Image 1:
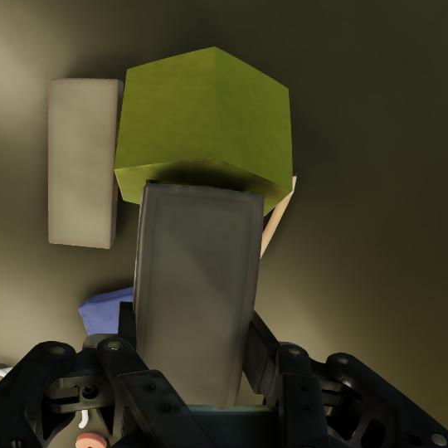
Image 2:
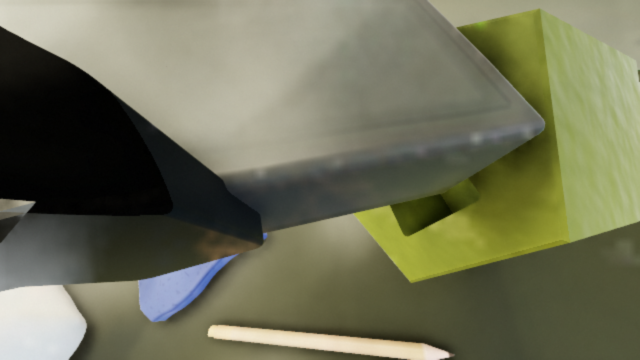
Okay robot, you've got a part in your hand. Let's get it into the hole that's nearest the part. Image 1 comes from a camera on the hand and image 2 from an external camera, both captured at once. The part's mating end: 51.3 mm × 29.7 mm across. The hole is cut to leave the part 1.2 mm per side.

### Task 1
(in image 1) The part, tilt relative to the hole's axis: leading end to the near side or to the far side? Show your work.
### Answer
If it were straight, the part would be seen about 71° from end-on
It's seen about 84° from end-on
Its rear end leans 84 - 71 = 13° to the far side, so its leading end points to the near side
Answer: near side
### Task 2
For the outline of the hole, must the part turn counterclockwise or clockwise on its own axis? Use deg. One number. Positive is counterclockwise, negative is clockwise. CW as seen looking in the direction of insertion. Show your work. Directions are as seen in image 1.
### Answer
Across its leading end, its midline runs from [143, 183] to [253, 195]
Matched to the hole, that would run from [143, 184] to [255, 195]
So it's rolled about 6° clockwise
Answer: 6
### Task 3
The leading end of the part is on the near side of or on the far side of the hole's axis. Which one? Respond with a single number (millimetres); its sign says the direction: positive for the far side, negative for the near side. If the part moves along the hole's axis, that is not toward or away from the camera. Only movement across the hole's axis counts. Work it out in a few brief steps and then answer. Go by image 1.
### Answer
Image 1: leading end at [200, 189], hole at [199, 195]
Image 2: leading end at [433, 95], hole at [399, 158]
Let g be the gap along the axis, d the offset away from image 1's camera, and s the offset to the right in image 1
s ≈ 0.0 mm
In image 1 it looks -2.7 mm out along the axis: 0.95 g + 0.31 d = -2.7
In image 2 it looks -18.0 mm across the axis (down is positive): 0.72 d + 0.7 s = -18.0
Solving: g = 5.3 mm, d = -25.0 mm
Answer: -25.0
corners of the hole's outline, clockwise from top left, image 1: [145, 179], [259, 192], [244, 210], [147, 199]
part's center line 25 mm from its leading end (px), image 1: [195, 246]
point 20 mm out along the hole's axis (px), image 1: [196, 234]
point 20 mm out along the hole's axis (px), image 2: [355, 157]
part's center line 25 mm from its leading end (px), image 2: [351, 104]
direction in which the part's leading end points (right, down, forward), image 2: [0.97, -0.18, 0.18]
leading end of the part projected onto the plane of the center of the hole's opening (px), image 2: [447, 97]
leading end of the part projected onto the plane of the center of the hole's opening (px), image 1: [200, 177]
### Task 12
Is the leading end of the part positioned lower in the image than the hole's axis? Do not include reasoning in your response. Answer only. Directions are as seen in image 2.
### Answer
no
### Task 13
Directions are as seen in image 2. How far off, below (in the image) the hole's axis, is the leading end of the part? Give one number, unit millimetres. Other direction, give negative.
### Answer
-20.7
